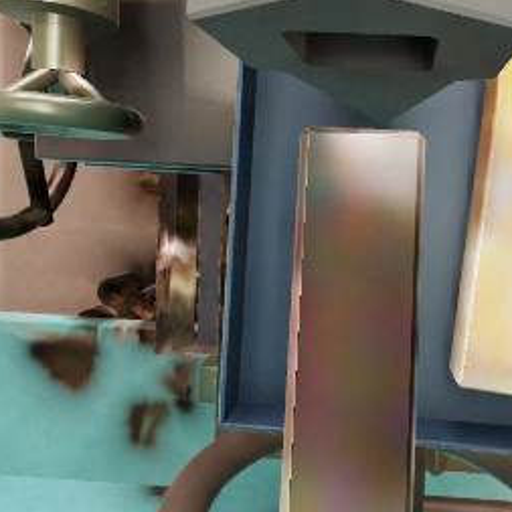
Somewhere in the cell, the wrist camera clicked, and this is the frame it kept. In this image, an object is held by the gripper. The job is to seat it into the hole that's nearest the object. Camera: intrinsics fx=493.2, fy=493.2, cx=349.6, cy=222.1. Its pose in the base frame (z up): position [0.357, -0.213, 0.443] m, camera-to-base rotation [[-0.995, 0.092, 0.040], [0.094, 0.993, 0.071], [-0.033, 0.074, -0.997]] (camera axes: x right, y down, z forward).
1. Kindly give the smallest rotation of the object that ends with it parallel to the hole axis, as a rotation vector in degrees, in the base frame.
[-8, 1, -1]
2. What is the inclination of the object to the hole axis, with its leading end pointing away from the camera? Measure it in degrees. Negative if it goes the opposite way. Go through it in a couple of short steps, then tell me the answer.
If it were straight, the object would be seen about 85° from end-on
It's seen about 76° from end-on
Its back end leans 85 - 76 = 9° toward the camera, so its leading end points away from the camera
=> 9
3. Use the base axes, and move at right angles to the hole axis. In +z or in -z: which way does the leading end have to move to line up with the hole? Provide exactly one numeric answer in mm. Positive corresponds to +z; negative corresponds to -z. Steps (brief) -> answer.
Move right ≈ -0.2 mm, along [-0.99, 0.16, -0.02]
Move away from the camera ≈ -9.1 mm, along [0.02, 0.00, -1.00]
z: -0.2 × -0.02 + -9.1 × -1.0 = 9.1 mm
=> 9.1
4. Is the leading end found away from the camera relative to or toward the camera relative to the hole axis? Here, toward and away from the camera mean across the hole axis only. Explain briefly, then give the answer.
Leading end at x=359, y=138, hole at x=363, y=53
Gap along the axis ≈ 9.8 mm
Pushed straight in, it lands at x=363, y=70
Its miss has a component of 16.7 px away from the camera
Scale that way ≈ 1.83 px/mm
Offset = 16.7 / 1.83 = 9.1 mm
=> away
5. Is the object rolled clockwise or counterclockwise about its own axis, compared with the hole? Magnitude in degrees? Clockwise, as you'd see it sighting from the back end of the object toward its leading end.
clockwise, 11°
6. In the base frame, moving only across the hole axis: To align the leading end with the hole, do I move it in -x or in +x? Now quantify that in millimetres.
0.0 mm
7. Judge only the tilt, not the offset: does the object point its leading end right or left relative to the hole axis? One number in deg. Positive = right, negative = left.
-1
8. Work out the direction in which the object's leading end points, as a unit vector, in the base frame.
[-0.14, -0.98, -0.14]
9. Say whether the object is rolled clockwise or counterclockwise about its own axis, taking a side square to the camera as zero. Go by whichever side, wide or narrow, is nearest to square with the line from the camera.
clockwise
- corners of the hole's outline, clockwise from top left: x=277, y=30, x=440, y=36, x=431, y=71, x=306, y=66
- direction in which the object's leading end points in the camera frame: [0.05, -1.00, 0.07]
